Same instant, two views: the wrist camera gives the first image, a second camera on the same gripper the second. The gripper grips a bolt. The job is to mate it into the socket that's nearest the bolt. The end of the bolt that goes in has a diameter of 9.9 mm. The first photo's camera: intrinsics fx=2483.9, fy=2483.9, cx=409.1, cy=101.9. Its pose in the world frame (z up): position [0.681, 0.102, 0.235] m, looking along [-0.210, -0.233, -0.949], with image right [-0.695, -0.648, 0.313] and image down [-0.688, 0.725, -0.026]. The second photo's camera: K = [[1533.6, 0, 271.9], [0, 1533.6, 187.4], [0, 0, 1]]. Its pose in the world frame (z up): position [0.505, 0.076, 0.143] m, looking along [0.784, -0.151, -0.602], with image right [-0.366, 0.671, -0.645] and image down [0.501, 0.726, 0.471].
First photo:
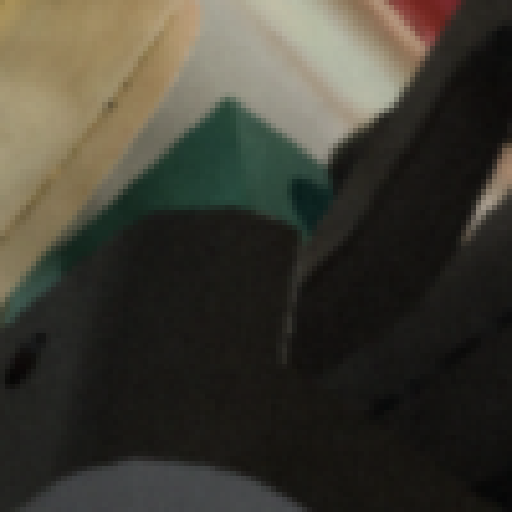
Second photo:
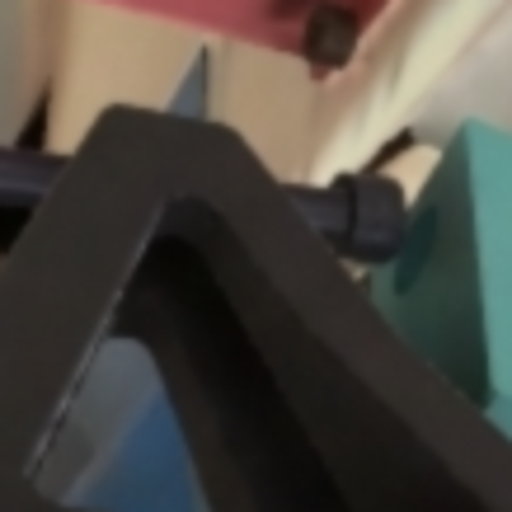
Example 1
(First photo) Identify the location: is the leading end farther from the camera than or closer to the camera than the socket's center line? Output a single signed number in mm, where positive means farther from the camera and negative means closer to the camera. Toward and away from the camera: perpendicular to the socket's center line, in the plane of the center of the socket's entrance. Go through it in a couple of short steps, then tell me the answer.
The first photo: leading end at (370, 192), socket at (334, 228)
The second photo: leading end at (388, 221), socket at (415, 249)
Let g be the gap along the axis, d the offset away from the first photo's camera, and s the offset downward in the first photo
s ≈ -0.3 mm
In the first photo it looks 4.3 mm out along the axis: 0.93 g + 0.36 d = 4.3
In the second photo it looks -1.9 mm across the axis (down is positive): -0.92 d - 0.39 s = -1.9
Solving: g = 3.8 mm, d = 2.2 mm
So: 2.2

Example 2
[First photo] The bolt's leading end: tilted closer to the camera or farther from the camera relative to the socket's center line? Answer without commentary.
farther
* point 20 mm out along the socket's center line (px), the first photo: (508, 77)
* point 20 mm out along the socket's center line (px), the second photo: (248, 184)
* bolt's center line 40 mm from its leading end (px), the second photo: (31, 178)
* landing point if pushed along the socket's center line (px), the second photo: (418, 233)
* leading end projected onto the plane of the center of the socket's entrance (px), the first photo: (339, 219)

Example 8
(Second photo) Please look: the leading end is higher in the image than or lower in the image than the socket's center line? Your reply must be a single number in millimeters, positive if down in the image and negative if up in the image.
-1.8

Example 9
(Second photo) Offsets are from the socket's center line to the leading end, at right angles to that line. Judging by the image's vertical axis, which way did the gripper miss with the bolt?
Up

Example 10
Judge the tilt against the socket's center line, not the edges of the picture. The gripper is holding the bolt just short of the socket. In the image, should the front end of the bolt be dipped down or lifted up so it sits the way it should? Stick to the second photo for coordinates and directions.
down

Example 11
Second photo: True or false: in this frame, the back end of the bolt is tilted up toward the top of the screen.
False
